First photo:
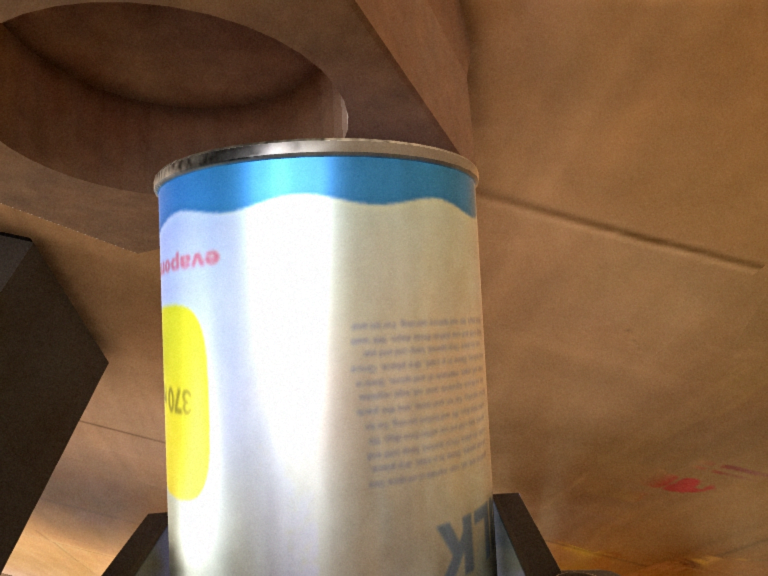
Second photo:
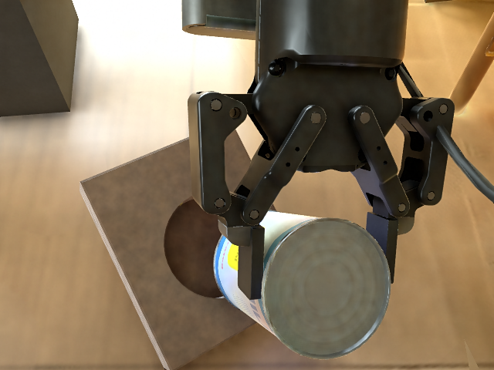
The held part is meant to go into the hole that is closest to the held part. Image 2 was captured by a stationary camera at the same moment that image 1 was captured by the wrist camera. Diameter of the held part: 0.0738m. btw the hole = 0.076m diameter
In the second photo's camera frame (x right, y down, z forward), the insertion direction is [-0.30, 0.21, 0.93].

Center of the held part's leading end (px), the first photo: x=320, y=183
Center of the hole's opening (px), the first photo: x=170, y=125
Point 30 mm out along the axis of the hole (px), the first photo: x=165, y=258
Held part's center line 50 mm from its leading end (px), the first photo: x=329, y=396
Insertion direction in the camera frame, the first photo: [-0.06, -0.96, 0.26]
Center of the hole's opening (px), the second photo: x=217, y=243
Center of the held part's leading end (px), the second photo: x=264, y=262
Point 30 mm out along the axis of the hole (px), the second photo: x=229, y=238
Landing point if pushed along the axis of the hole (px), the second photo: x=260, y=262
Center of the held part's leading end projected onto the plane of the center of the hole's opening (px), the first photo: x=319, y=152
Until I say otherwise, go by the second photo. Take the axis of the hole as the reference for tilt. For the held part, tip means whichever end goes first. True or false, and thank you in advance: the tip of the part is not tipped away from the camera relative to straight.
False
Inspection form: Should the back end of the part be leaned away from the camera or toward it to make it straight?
The back end should be leaned 3.1° away from the camera.
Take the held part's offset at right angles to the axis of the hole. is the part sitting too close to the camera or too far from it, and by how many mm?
too far from the camera, 25.9 mm
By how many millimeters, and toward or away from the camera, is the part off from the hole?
25.9 mm away from the camera.
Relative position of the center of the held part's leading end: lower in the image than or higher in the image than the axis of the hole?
Lower
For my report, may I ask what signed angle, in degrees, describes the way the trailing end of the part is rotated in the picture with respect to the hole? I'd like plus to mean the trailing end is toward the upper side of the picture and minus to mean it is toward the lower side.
-11.7°
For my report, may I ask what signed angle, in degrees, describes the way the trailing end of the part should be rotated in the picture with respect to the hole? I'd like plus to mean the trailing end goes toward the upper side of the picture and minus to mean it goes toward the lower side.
+11.7°
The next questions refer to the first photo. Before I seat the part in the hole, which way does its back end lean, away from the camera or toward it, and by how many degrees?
Away from the camera, by 11.9 degrees.
